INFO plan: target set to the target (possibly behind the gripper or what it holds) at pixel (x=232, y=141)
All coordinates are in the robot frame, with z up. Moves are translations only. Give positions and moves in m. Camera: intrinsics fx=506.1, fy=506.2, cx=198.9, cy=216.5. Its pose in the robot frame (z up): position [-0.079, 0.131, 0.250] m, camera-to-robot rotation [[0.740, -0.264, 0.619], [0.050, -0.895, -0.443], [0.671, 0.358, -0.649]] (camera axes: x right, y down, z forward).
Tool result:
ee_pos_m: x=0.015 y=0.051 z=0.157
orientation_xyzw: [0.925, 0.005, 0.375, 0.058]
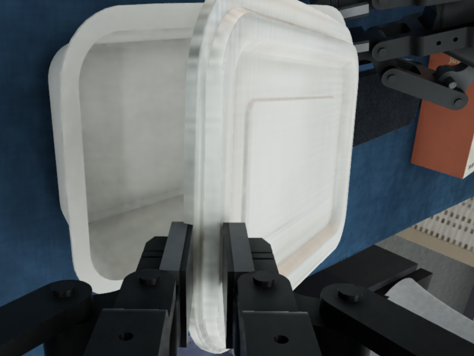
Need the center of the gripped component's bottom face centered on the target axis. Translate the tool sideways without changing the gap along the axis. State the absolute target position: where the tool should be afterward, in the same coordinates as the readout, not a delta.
x=0.014 y=0.050 z=0.157
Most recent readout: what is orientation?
[0.925, 0.005, 0.375, 0.058]
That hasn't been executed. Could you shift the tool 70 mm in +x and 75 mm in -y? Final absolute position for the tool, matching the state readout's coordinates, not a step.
x=0.085 y=-0.024 z=0.157
